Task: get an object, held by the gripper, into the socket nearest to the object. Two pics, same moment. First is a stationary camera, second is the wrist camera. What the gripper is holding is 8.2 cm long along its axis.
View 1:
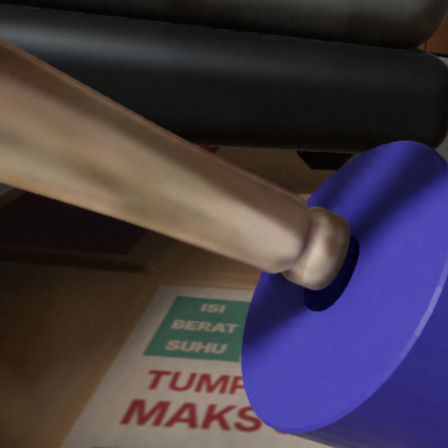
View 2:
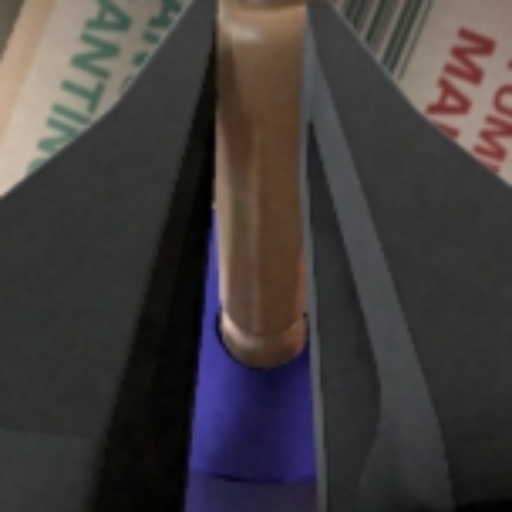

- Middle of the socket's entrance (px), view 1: [330, 272]
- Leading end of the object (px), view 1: [326, 253]
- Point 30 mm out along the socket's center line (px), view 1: [186, 190]
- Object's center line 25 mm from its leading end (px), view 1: [202, 200]
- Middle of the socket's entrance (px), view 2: [259, 331]
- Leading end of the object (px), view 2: [263, 335]
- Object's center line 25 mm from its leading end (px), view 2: [262, 242]
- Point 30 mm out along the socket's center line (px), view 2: [279, 231]
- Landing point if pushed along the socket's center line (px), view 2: [261, 344]
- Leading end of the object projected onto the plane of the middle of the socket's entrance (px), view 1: [338, 260]

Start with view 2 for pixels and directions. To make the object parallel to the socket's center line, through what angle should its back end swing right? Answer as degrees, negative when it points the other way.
7

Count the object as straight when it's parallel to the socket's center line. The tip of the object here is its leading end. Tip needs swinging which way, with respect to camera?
Away from the camera.

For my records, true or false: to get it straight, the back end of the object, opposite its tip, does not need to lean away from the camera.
True

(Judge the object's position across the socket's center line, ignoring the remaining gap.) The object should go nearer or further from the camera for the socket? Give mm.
Further, 2.7 mm.

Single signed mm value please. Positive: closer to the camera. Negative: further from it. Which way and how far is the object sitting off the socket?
2.7

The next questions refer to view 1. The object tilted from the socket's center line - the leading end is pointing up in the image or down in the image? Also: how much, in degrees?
6° up

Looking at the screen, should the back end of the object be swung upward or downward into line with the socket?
upward

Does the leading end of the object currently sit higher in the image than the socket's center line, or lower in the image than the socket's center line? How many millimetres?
2.8 mm higher
